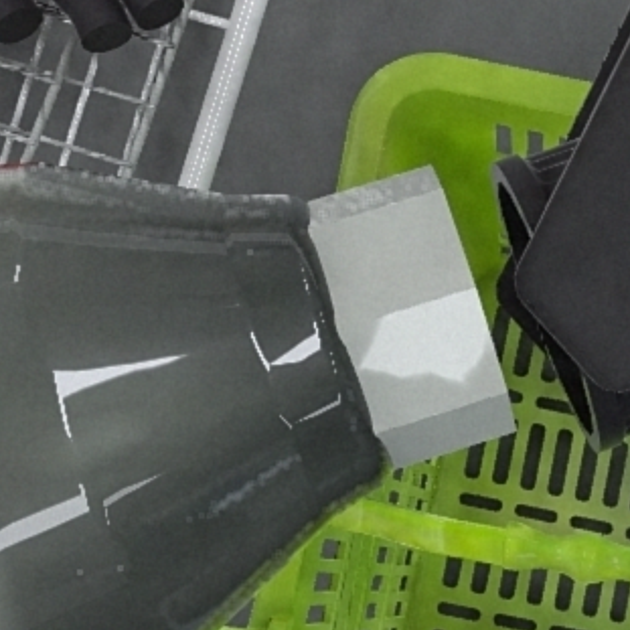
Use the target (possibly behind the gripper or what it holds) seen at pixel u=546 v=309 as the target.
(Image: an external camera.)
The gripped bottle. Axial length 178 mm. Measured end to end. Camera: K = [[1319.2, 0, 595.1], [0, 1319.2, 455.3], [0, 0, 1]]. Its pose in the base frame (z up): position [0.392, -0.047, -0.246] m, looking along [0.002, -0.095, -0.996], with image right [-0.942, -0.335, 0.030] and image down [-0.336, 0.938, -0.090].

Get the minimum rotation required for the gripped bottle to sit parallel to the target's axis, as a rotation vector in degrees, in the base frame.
[0, 0, 3]

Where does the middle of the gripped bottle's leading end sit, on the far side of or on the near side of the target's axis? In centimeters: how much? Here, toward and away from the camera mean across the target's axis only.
Hard to tell from this view: somewhere between 1.50 cm to the near side and 0.40 cm to the near side. I'd look again from closer, or from another side.

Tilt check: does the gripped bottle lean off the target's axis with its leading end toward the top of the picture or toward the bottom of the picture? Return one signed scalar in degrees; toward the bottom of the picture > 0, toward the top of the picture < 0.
3

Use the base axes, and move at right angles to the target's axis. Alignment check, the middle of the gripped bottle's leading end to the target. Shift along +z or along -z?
-z

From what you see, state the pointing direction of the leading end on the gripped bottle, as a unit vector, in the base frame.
[-0.79, -0.61, -0.02]

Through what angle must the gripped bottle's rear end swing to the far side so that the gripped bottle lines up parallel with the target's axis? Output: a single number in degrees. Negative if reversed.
-1

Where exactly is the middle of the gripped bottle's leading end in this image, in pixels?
(475, 298)

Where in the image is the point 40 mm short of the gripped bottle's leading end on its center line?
(71, 422)

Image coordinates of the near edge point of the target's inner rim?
(558, 306)

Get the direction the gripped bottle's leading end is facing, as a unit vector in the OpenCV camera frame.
[0.95, -0.30, 0.08]

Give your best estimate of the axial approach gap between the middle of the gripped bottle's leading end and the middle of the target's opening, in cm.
0.69 cm

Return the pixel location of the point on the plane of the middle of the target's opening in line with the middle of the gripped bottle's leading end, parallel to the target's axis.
(542, 274)

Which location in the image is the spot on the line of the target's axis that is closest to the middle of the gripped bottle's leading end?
(484, 332)
